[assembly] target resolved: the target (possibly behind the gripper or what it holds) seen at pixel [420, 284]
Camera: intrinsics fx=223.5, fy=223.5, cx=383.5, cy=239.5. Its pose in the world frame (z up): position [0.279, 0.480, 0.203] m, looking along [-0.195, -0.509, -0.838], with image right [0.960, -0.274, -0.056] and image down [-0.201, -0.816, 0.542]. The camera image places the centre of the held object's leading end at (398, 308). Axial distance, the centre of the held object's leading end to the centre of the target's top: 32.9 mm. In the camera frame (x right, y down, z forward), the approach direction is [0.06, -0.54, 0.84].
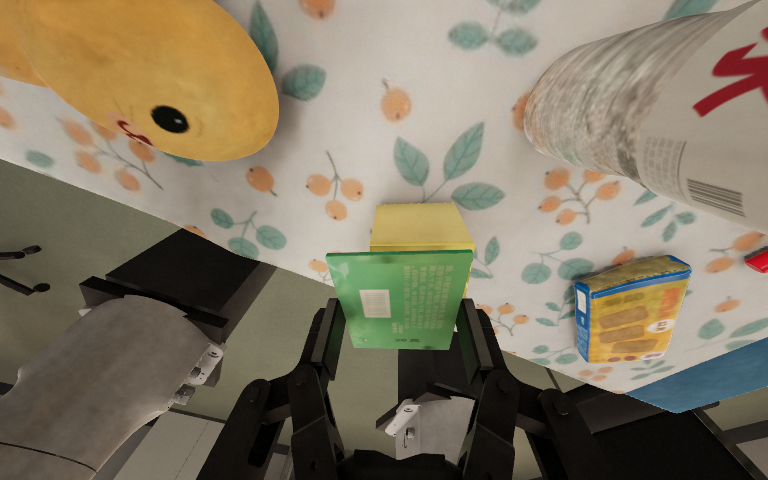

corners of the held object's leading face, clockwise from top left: (324, 251), (472, 248), (448, 345), (354, 343)
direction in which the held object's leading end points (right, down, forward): [0.05, -0.64, 0.76]
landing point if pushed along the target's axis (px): (398, 271)
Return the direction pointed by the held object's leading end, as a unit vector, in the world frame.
[0.03, 0.12, -0.99]
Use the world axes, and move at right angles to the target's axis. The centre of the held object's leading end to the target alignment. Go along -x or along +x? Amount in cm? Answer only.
+x, 1.2 cm
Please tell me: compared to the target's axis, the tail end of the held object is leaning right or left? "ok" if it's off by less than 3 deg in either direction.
ok
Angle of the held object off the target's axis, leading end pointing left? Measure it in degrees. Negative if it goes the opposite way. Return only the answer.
-0.5
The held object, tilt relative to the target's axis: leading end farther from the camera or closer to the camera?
closer
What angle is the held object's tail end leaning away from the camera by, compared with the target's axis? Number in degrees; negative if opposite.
+7.1
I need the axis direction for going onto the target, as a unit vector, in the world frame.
[0.00, 0.00, -1.00]
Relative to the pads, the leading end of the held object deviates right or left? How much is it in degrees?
Can't tell exactly from this view: probably between 37.0 deg left and 9.0 deg right. I'd look again from closer, or from another side.
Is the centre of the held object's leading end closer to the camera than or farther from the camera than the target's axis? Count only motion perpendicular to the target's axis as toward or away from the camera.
closer
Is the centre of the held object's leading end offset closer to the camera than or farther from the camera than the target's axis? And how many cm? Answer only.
closer, 1.3 cm
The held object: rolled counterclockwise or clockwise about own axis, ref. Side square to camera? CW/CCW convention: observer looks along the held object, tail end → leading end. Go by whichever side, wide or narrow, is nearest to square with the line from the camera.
counterclockwise
